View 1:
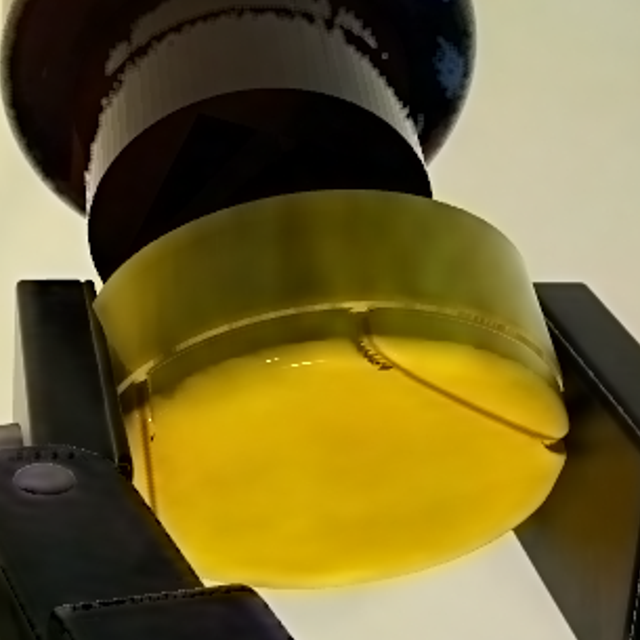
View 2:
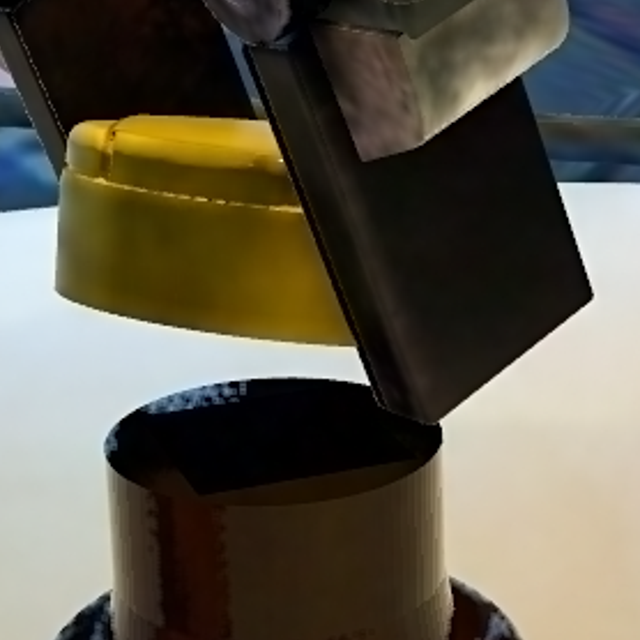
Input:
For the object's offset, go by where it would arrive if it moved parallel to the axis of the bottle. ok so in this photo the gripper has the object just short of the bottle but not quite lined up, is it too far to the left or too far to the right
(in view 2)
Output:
too far to the left
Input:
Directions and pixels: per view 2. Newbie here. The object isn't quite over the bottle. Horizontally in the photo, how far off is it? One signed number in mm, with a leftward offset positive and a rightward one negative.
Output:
+1 mm
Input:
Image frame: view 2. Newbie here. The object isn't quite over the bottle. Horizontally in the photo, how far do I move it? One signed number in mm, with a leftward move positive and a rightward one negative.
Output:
-1 mm
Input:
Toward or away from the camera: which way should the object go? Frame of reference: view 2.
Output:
Toward the camera
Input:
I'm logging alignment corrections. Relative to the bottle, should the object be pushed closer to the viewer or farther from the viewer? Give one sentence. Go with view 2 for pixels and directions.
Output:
It should be pushed closer to the viewer.
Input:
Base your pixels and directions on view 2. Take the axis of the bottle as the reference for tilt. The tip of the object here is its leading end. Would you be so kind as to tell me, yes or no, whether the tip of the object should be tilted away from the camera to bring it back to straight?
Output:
Yes
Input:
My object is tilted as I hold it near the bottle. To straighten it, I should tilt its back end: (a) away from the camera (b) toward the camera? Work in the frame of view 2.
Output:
b
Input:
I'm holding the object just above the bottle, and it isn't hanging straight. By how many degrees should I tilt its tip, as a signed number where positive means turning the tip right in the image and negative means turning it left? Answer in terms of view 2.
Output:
9°
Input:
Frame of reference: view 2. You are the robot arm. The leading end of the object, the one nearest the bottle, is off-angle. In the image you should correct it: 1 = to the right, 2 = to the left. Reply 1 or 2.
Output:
1
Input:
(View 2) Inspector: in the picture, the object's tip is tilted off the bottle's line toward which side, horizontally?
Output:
Left
